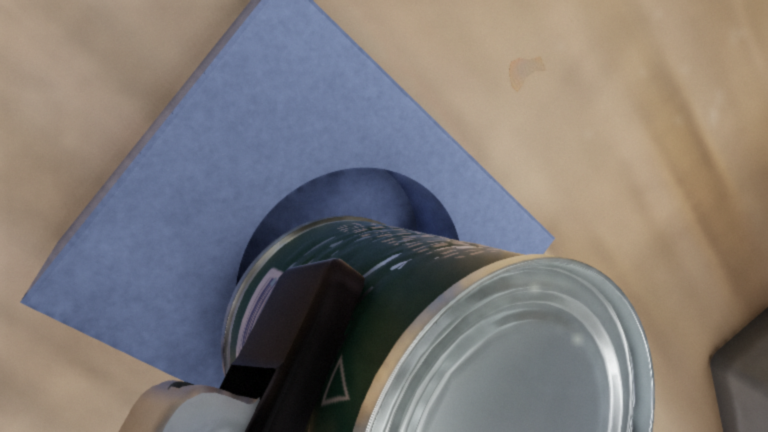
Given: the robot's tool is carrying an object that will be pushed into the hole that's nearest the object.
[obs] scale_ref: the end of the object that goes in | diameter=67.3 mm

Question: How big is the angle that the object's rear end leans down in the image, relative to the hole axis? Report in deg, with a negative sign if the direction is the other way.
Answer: -8

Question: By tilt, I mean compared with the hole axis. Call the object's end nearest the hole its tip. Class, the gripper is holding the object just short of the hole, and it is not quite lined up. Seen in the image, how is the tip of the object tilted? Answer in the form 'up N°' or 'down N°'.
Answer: down 8°

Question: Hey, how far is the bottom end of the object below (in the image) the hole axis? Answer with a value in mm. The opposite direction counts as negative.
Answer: 9.7

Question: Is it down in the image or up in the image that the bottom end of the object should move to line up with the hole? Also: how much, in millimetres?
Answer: Up, 9.7 mm

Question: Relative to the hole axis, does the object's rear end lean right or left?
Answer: Right

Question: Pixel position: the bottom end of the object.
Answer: (338, 330)

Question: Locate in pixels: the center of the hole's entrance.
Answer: (358, 285)

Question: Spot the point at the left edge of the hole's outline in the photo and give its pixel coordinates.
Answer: (236, 304)

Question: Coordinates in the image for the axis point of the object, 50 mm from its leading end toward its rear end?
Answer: (440, 397)

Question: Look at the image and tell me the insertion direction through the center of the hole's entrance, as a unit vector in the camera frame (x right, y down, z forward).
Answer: [-0.38, -0.25, 0.89]

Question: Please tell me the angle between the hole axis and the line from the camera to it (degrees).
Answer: 29 deg

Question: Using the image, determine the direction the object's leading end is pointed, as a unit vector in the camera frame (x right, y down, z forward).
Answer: [-0.50, -0.09, 0.86]

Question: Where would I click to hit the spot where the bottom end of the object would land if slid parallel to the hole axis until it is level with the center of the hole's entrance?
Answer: (331, 319)

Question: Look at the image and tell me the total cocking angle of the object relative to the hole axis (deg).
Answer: 11 deg
